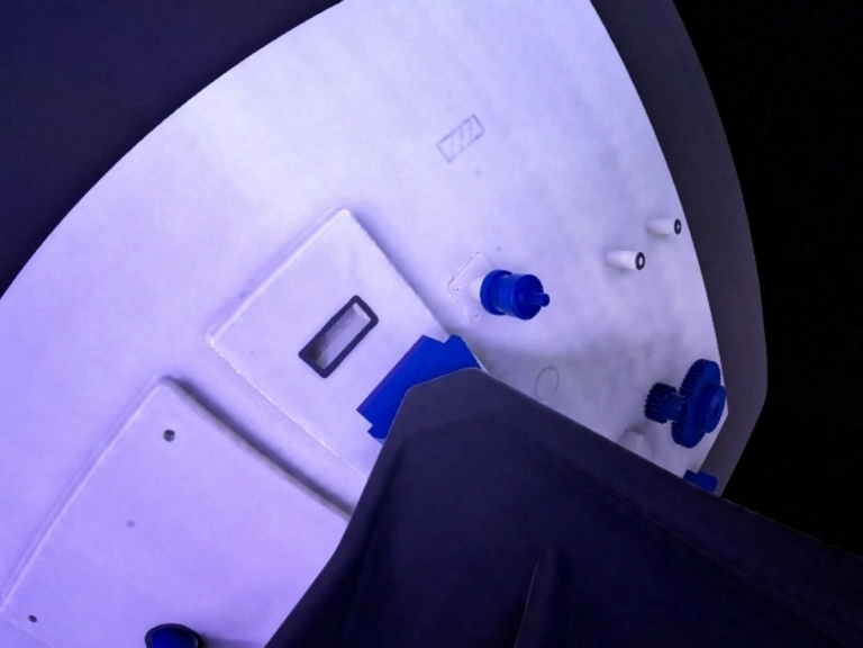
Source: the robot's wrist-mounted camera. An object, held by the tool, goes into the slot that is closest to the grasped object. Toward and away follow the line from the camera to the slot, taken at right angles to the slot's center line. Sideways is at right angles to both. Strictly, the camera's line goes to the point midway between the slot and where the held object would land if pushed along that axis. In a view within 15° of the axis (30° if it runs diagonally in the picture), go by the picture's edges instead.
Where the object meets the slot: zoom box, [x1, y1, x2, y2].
[230, 260, 450, 480]
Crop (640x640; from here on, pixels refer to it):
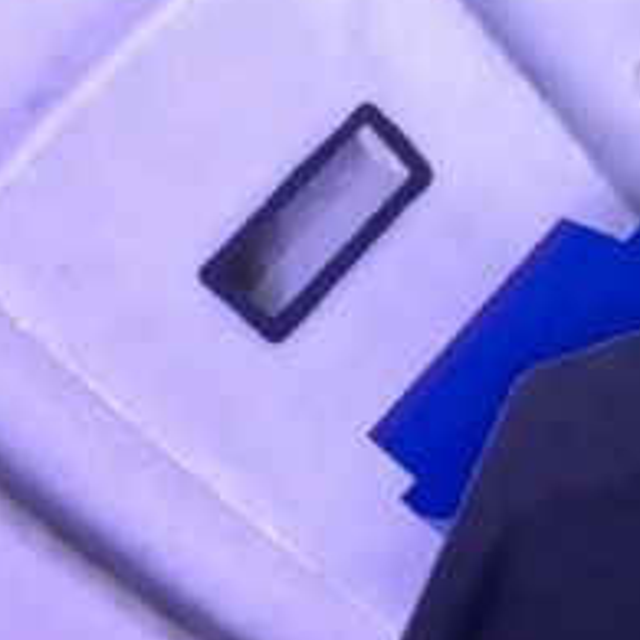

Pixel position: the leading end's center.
(497, 356)

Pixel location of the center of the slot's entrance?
(320, 222)

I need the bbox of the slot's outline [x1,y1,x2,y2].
[221, 120, 416, 324]

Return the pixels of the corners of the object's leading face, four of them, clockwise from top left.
(562, 215), (619, 282), (433, 495), (365, 435)

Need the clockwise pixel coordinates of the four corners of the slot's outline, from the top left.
(367, 120), (416, 175), (276, 324), (221, 271)

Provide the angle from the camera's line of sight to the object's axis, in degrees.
34°

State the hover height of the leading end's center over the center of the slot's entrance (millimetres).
41.7 mm

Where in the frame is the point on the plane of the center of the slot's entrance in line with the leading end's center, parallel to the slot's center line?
(290, 226)

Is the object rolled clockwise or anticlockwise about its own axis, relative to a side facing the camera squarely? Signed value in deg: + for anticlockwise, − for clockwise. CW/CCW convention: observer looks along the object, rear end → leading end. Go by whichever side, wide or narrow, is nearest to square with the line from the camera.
-12

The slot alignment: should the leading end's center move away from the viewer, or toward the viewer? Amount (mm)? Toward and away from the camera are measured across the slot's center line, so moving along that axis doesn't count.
away, 2.4 mm
